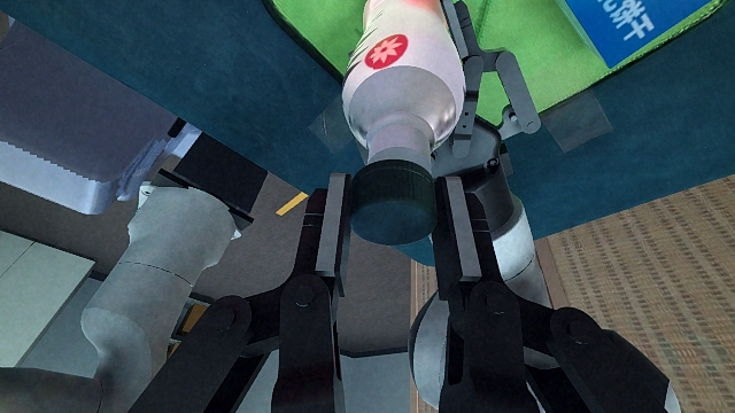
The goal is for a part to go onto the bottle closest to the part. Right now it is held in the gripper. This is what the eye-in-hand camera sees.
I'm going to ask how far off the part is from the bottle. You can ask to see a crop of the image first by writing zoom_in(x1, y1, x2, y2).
zoom_in(290, 100, 470, 280)
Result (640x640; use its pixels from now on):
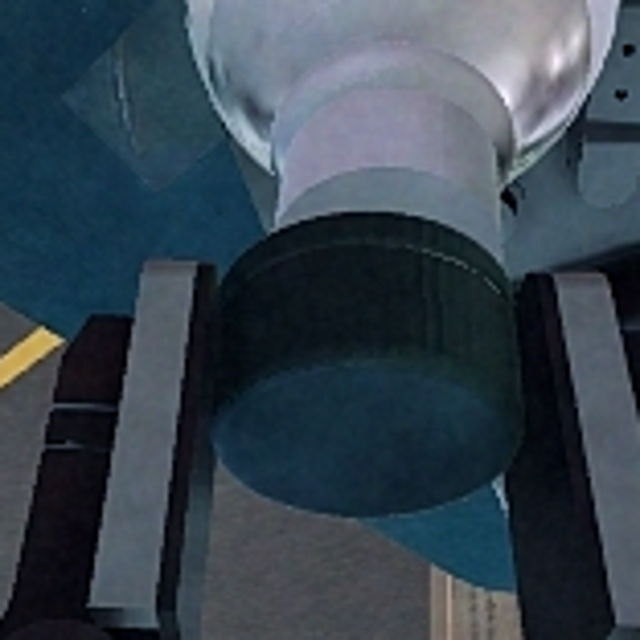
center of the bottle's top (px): (385, 258)
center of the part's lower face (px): (362, 312)
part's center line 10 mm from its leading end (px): (364, 388)
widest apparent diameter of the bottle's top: 230 px
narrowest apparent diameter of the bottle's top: 165 px
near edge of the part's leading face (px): (367, 206)
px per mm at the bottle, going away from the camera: 6.1
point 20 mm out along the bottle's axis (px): (379, 390)
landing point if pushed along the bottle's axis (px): (367, 235)
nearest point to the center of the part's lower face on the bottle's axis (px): (382, 335)
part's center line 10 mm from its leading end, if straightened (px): (358, 384)
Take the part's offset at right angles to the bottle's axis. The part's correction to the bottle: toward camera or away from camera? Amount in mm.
Away from camera, 3.5 mm.
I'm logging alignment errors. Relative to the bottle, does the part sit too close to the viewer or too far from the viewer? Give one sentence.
It sits too close to the viewer.
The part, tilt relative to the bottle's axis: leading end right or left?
left
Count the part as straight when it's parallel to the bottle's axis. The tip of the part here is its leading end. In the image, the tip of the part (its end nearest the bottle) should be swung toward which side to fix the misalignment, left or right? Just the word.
right
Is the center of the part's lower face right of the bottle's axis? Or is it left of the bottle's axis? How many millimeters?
2.3 mm left
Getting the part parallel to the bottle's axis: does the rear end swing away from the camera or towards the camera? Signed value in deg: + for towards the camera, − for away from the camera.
3
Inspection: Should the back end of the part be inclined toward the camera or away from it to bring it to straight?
The back end should be inclined 3° toward the camera.
